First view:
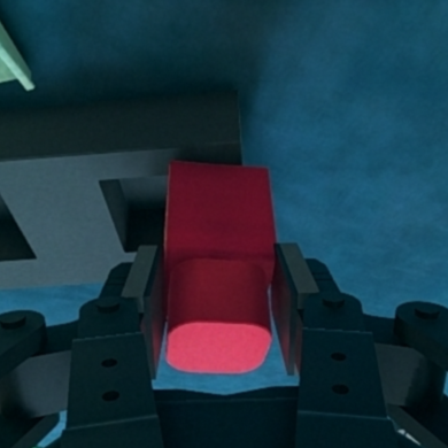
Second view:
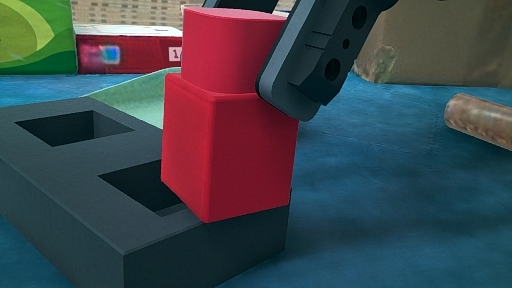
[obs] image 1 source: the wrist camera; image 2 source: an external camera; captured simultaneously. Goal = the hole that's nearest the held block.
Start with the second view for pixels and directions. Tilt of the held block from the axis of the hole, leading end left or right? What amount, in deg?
1° left

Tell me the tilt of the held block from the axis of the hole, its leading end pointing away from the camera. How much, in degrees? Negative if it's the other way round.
0

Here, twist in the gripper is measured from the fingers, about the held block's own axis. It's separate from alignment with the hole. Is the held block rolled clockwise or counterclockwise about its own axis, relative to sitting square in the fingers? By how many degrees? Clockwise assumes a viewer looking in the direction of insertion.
8° clockwise

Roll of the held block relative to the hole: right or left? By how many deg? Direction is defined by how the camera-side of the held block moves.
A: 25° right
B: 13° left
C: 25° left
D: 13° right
B

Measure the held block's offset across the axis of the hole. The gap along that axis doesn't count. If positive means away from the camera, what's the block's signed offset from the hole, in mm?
-9 mm

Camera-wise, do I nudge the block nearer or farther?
farther
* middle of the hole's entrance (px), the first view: (165, 215)
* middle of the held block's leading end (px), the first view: (214, 198)
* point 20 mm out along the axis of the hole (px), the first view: (162, 260)
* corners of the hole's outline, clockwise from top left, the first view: (97, 180), (213, 171), (223, 246), (124, 252)
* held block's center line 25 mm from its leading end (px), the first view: (215, 256)
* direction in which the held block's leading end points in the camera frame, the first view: [-0.03, -0.80, 0.60]
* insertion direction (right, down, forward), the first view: [-0.03, -0.80, 0.59]
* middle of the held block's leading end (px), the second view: (223, 192)
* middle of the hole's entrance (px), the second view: (174, 180)
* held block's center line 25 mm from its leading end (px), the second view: (229, 120)
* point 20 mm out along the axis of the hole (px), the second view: (175, 125)
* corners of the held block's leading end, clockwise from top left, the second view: (160, 181), (239, 168), (290, 204), (204, 224)
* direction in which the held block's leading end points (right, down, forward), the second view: [-0.09, 0.94, 0.33]
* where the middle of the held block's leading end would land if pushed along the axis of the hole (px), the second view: (223, 193)
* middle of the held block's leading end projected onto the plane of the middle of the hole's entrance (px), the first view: (214, 197)
